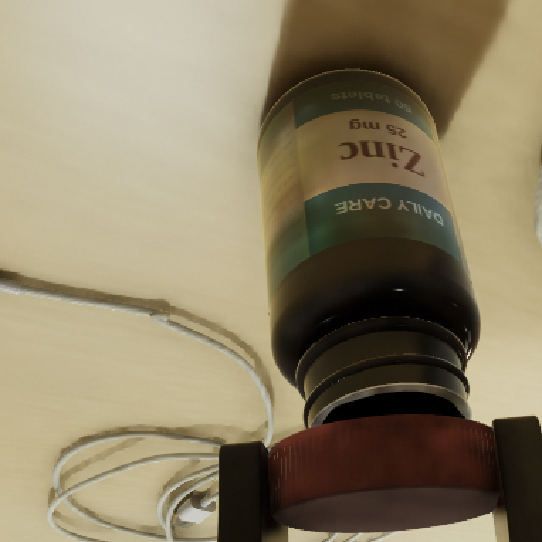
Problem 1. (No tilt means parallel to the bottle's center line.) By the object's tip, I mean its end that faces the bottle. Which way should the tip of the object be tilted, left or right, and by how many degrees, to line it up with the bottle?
Left, 4 degrees
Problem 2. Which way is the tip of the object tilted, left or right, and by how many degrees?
Right, 4 degrees
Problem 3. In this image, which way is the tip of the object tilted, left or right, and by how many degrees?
Right, 4 degrees
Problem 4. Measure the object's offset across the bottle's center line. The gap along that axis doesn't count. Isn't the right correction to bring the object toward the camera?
No
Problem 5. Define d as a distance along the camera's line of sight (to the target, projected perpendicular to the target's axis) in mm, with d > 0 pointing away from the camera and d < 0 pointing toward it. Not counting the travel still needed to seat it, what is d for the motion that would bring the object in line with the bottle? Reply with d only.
20.5
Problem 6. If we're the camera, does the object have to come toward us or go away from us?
away from us
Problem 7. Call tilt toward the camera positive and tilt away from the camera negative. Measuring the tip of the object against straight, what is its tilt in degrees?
+12°
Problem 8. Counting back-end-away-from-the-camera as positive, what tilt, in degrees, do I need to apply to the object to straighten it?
-12 degrees
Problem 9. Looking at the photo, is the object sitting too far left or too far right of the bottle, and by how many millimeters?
Too far left, 1.7 mm
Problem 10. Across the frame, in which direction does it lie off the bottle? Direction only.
left
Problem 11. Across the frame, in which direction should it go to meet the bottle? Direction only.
right
